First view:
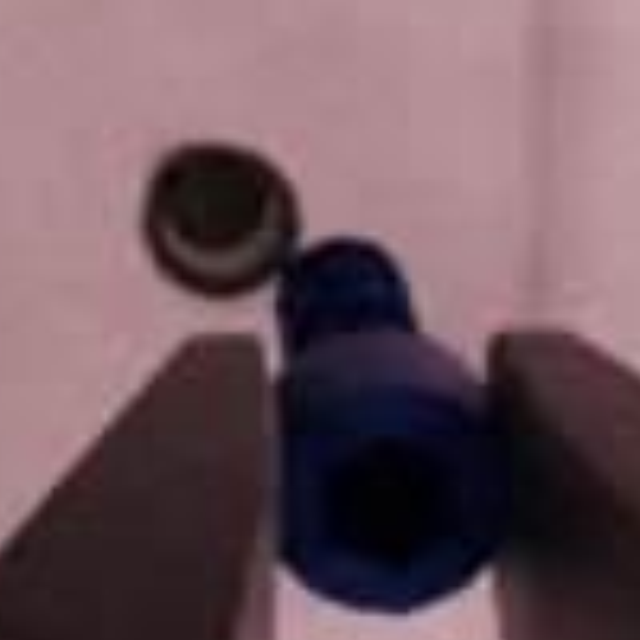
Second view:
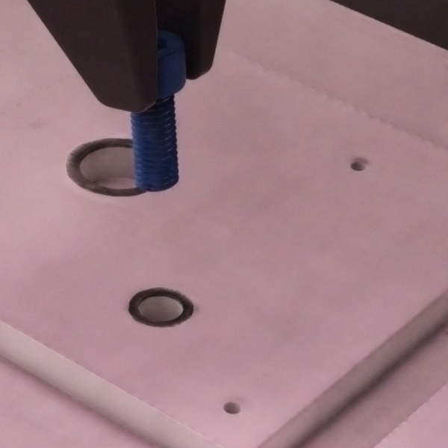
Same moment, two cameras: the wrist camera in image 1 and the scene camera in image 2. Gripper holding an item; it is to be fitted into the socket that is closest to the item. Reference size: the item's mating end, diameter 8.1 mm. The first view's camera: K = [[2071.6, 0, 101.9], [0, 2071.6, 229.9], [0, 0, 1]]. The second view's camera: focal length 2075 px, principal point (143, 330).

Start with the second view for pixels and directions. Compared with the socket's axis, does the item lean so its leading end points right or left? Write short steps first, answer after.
Leading end at (157, 182)
10 mm back along its center line: (154, 134)
If it were straight, that would be at (159, 136)
The difference has a component of 5.6 px left
At about 5.49 px/mm, that's 5.6 / 5.49 = 1.0 mm
Its rear end leans asin(1.0 / 10) = 6° that way, so its leading end points right
Final answer: right
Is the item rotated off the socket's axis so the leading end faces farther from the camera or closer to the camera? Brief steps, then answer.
If it were straight, the item would be seen about 55° from end-on
It's seen about 61° from end-on
Its rear end leans 61 - 55 = 6° farther from the camera, so its leading end points closer to the camera
Final answer: closer
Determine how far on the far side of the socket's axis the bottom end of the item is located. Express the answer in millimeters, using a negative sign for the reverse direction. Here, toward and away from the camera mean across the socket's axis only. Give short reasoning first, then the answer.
Leading end at (157, 182), socket at (160, 307)
Gap along the axis ≈ 34.2 mm
Pushed straight in, it lands at (149, 326)
Its miss has a component of 19.7 px closer to the camera
Scale that way ≈ 3.16 px/mm
Offset = 19.7 / 3.16 = 6.2 mm
Final answer: -6.2
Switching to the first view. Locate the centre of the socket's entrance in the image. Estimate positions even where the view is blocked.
(218, 221)
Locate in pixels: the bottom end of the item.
(340, 295)
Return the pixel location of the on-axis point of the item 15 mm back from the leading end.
(363, 395)
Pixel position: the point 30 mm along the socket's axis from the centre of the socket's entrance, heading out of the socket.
(238, 315)
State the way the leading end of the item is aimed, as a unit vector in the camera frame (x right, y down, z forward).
[0.02, -0.34, 0.94]
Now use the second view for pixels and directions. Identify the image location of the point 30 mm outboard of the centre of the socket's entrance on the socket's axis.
(167, 182)
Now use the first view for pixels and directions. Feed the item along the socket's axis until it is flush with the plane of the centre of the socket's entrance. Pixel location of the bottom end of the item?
(296, 191)
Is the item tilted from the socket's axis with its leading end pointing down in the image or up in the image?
up
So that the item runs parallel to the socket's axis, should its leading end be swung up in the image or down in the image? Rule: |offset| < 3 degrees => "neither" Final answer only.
down
